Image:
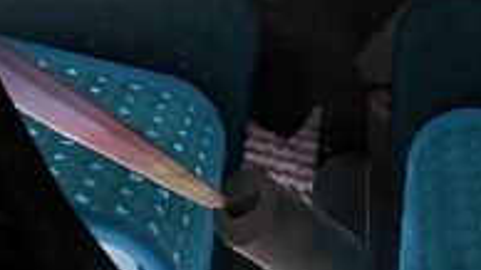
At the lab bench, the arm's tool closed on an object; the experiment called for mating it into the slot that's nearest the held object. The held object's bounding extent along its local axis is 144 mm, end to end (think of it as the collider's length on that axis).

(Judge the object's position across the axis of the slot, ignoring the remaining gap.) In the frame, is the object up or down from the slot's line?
It's down from the line in the frame.

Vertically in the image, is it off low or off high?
Low

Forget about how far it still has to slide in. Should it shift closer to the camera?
Yes

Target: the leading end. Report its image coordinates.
(220, 205)

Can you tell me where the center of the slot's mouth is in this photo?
(243, 206)

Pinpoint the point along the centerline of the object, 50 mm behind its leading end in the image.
(33, 87)

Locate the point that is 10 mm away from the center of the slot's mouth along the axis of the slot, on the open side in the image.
(210, 184)

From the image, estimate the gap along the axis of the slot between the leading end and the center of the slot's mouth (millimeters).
1.6 mm

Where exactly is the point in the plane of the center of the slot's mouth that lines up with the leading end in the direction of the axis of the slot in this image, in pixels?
(225, 208)

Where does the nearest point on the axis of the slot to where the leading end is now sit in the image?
(238, 203)

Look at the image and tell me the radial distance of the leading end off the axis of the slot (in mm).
4.1 mm
